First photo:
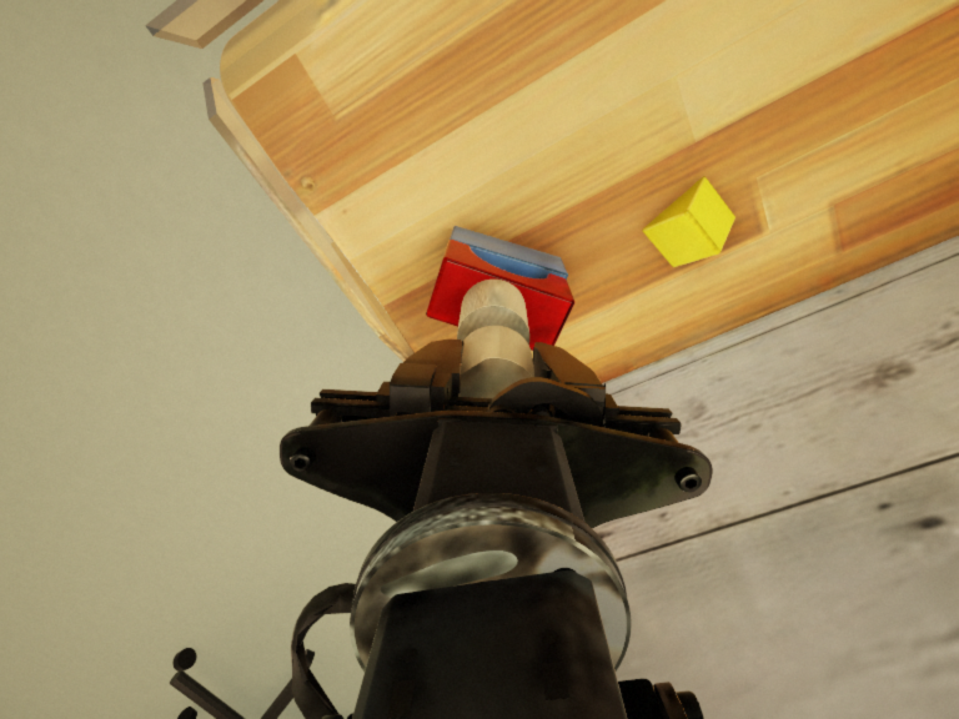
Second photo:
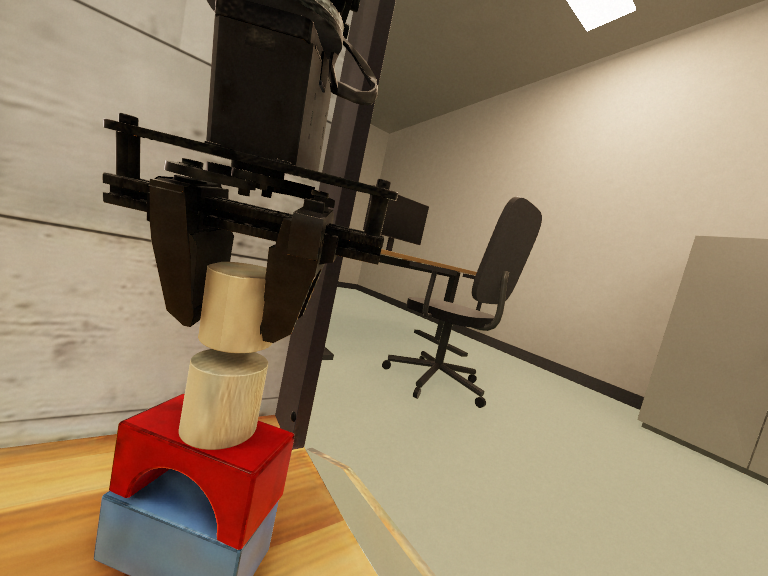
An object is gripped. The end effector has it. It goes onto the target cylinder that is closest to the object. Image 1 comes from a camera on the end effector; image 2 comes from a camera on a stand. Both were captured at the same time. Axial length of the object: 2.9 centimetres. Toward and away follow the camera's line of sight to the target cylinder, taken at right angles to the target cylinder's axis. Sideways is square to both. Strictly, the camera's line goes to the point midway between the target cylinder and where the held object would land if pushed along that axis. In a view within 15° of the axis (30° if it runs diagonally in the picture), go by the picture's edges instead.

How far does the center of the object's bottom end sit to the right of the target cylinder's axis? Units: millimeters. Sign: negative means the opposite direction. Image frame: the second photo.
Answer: +1
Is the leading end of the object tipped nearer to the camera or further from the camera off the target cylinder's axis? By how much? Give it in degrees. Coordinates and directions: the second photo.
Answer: Further, 5°
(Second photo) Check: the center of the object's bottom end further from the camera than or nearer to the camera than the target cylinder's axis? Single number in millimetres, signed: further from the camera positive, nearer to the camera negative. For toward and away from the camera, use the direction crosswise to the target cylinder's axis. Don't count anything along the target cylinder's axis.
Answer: +5
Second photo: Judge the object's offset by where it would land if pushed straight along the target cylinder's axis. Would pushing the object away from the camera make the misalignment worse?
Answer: Yes
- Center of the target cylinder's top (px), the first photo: (493, 339)
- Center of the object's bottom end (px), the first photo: (494, 360)
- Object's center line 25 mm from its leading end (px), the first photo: (494, 391)
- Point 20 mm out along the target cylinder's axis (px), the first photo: (493, 365)
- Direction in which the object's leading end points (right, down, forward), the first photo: [0.03, -0.41, 0.91]
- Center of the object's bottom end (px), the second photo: (237, 338)
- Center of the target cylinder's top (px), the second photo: (231, 359)
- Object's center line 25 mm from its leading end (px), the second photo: (246, 280)
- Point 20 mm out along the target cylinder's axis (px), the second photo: (240, 311)
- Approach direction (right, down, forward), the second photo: [-0.21, 0.97, 0.10]
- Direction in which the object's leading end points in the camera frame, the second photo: [-0.23, 0.96, 0.18]
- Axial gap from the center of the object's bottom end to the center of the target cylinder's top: 7 mm
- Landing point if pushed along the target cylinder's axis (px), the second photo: (234, 355)
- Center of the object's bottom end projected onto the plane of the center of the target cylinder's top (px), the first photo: (494, 351)
